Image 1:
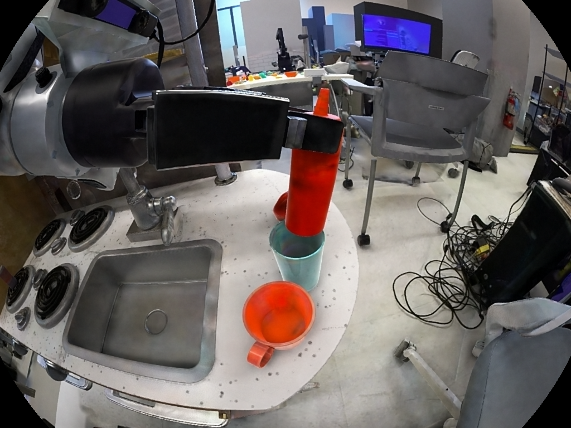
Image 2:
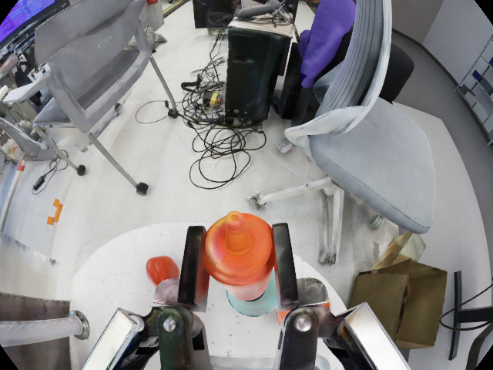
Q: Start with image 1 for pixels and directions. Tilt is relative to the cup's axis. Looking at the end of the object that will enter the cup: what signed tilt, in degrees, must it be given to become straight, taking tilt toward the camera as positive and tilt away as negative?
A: -5.1°
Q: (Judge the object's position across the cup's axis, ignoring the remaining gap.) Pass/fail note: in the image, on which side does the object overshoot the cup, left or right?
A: Right
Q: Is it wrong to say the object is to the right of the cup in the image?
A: No
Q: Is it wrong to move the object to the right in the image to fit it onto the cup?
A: Yes
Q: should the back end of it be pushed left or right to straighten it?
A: left
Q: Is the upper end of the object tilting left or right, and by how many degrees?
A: Right, 5.9 degrees
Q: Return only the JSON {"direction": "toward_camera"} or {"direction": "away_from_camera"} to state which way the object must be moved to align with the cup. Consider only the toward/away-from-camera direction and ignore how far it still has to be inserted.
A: {"direction": "toward_camera"}
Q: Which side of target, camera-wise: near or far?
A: Far.
